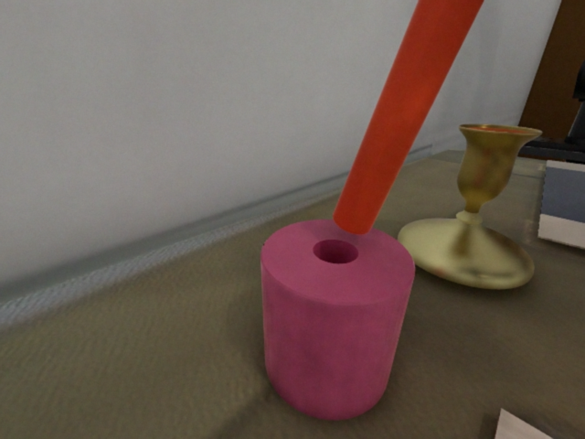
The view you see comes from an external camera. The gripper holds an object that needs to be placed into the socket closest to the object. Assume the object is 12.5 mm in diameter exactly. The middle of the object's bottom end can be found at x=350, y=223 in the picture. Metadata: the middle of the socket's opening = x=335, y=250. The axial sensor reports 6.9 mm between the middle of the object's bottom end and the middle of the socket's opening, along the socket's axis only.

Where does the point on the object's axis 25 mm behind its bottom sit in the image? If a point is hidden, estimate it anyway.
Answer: x=383, y=148
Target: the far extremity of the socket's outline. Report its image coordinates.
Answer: x=337, y=239
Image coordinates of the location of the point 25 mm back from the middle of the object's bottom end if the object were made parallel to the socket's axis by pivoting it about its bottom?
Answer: x=359, y=143
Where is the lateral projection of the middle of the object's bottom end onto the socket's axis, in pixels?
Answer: x=337, y=231
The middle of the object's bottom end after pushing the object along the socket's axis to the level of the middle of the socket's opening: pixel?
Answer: x=348, y=242
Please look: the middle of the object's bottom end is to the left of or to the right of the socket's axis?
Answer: Right
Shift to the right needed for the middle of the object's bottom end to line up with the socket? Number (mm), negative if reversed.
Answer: -4
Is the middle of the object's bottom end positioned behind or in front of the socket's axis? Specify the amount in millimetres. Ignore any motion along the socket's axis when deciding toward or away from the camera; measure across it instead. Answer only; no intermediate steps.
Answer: 6 mm behind
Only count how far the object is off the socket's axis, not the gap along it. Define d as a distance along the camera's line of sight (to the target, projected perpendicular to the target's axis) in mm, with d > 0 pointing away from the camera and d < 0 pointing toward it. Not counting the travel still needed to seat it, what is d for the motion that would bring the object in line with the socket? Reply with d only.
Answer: -6
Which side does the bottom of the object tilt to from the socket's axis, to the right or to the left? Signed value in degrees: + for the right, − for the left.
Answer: -14.8
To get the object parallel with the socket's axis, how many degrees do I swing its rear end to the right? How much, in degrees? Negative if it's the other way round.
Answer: -14.8
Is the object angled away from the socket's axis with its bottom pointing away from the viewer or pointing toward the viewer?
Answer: Away
